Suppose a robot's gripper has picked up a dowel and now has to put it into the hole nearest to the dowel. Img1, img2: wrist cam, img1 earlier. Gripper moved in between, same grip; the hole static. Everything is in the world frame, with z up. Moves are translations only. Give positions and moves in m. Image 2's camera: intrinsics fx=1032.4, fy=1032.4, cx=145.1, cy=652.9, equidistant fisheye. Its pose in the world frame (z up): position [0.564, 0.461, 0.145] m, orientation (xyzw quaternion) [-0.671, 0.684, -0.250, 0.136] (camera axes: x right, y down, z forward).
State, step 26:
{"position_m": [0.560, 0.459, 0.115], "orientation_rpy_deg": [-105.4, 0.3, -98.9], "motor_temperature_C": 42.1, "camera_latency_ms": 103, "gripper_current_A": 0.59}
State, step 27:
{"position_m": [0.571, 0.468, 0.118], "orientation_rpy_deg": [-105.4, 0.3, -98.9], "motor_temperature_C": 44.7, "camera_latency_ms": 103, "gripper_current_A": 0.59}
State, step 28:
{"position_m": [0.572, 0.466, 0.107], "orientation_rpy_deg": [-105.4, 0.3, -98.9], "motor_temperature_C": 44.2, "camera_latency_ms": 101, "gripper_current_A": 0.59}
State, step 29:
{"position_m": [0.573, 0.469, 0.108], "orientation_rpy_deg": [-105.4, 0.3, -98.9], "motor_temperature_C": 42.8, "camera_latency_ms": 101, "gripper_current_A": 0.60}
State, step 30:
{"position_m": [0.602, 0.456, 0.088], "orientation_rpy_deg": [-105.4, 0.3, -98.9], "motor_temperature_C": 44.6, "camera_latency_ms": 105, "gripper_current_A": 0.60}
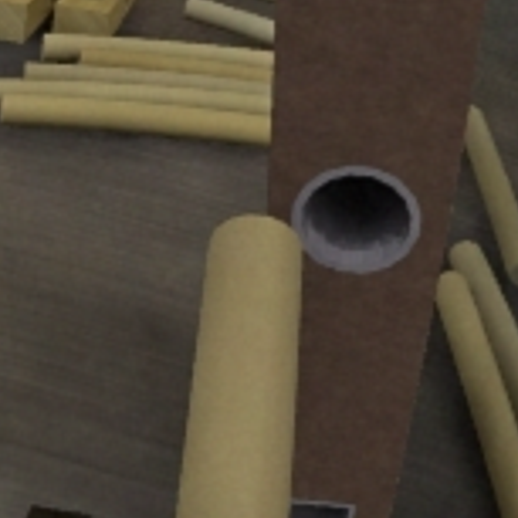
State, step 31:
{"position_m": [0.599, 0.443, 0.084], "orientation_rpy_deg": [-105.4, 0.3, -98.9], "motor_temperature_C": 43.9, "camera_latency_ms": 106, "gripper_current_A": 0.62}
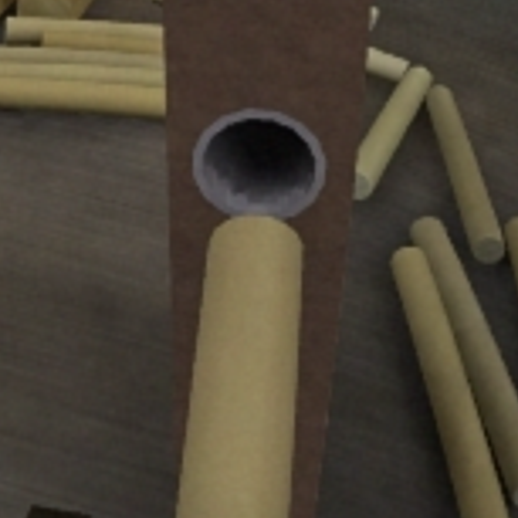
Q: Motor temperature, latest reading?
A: 43.9 C
